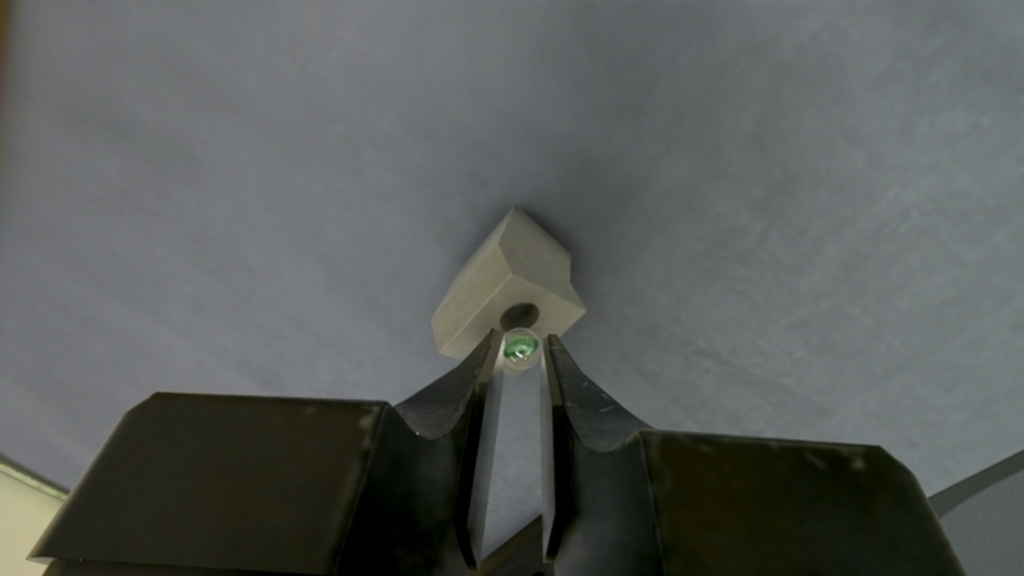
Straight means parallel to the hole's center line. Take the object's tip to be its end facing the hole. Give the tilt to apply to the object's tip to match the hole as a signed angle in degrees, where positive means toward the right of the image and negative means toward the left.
-3°
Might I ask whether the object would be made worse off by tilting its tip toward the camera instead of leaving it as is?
Yes
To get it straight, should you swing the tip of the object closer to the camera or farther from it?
farther
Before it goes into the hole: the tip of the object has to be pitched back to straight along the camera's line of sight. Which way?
Away from the lens
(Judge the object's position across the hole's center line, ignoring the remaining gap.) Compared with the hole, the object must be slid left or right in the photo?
Right
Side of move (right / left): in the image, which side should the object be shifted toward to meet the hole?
Right
